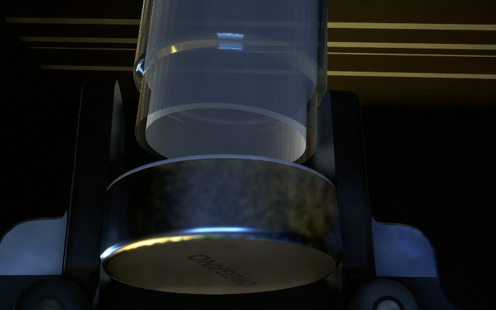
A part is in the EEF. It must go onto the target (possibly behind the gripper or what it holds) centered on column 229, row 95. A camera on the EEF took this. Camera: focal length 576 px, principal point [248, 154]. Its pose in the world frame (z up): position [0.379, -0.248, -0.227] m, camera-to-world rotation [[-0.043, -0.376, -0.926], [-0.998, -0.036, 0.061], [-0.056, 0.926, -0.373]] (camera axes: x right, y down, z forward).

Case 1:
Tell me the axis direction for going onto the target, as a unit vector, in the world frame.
[0.00, 0.00, -1.00]
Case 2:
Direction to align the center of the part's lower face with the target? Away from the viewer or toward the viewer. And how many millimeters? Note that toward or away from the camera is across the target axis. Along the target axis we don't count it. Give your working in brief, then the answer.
Leading end at [221, 201], target at [229, 95]
Gap along the axis ≈ 27.4 mm
Pushed straight on, it lands at [231, 77]
Its miss has a component of 18.0 px toward the viewer
Scale that way ≈ 2.2 px/mm
Offset = 18.0 / 2.2 = 8.2 mm
Answer: Away, 8.2 mm
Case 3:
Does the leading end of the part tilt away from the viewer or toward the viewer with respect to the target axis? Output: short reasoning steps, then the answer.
Leading end at [221, 201]
10 mm back along its center line: [222, 251]
If it were straight, that would be at [218, 252]
The difference has a component of 0.6 px toward the viewer
At about 1.15 px/mm, that's 0.6 / 1.15 = 0.5 mm
Its tail end leans asin(0.5 / 10) = 3° that way, so its leading end points away from the viewer
Answer: Away
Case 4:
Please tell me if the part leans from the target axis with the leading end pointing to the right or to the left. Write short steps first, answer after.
Leading end at [221, 201]
10 mm back along its center line: [222, 251]
If it were straight, that would be at [218, 252]
The difference has a component of 4.2 px to the right
At about 5.35 px/mm, that's 4.2 / 5.35 = 0.8 mm
Its tail end leans asin(0.8 / 10) = 5° that way, so its leading end points to the left
Answer: Left
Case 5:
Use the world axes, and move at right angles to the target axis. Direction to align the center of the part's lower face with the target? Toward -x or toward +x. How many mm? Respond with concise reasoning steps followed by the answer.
Move to the right ≈ -0.1 mm, along [-0.11, -0.99, 0.00]
Move away from the viewer ≈ 8.2 mm, along [-0.99, 0.11, 0.00]
x: -0.1 × -0.11 + 8.2 × -0.99 = -8.1 mm
Answer: -x, 8.1 mm
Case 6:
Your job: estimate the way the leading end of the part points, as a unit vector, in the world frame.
[-0.04, 0.08, -1.00]
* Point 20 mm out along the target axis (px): [223, 179]
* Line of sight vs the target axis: 62 degrees
